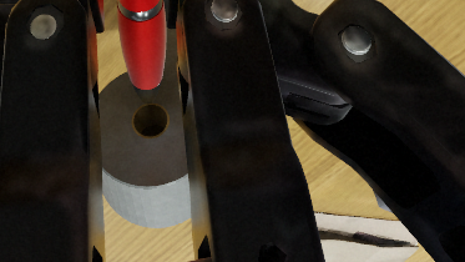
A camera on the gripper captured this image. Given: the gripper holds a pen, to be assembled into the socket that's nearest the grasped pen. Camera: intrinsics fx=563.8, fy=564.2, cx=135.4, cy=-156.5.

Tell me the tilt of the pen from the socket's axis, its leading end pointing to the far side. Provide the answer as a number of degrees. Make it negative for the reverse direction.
8

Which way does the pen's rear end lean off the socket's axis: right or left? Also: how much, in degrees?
3° right

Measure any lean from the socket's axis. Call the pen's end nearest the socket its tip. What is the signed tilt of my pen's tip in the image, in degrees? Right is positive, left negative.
-3°

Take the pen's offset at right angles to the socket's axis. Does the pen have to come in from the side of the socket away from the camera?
Yes

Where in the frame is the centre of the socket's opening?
(150, 120)

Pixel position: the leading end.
(148, 98)

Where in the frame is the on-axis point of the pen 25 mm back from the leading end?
(144, 55)

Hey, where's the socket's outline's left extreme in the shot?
(133, 123)

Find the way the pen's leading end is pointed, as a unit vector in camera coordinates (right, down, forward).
[0.05, 0.78, 0.62]

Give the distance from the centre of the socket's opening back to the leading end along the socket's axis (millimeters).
4.6

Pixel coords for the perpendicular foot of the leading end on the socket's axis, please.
(148, 111)

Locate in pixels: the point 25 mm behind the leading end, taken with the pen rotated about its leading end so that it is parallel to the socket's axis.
(138, 46)

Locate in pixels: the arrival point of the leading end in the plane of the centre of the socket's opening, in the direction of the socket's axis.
(149, 106)

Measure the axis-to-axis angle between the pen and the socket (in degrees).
8
